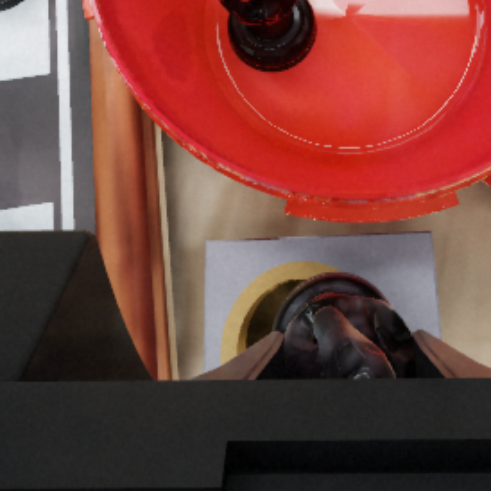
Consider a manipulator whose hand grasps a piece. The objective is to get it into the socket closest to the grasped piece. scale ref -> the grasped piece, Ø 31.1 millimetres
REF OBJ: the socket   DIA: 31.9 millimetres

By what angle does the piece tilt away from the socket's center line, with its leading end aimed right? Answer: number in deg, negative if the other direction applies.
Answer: -1
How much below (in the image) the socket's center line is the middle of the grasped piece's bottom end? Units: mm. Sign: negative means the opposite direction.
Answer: -1.8
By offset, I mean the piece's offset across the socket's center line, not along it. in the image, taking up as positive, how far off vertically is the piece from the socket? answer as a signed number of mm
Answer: +1.8 mm
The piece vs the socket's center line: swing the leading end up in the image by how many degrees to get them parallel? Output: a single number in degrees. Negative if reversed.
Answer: -2
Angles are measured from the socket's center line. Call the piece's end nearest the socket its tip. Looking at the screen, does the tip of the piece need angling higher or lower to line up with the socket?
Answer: Lower
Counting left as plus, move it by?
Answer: 8.0 mm
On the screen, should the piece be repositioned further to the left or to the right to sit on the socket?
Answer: It should be repositioned further to the left.
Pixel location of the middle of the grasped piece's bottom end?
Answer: [336, 342]
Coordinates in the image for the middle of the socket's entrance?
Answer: [302, 349]
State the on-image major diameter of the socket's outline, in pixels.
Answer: 148 px
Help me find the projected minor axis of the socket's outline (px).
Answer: 131 px
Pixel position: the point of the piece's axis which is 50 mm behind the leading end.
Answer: [347, 370]
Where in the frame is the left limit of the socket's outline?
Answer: [236, 349]
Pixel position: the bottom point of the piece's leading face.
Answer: [336, 417]
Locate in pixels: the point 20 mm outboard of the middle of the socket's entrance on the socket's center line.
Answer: [301, 356]
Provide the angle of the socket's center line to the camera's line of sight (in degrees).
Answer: 4 deg
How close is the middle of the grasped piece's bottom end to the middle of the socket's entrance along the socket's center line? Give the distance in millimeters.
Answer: Unclear from nearly end-on: probably 0 to 9 mm. A look from the side would help.
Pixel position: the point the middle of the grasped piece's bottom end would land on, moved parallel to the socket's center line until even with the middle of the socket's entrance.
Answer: [335, 341]
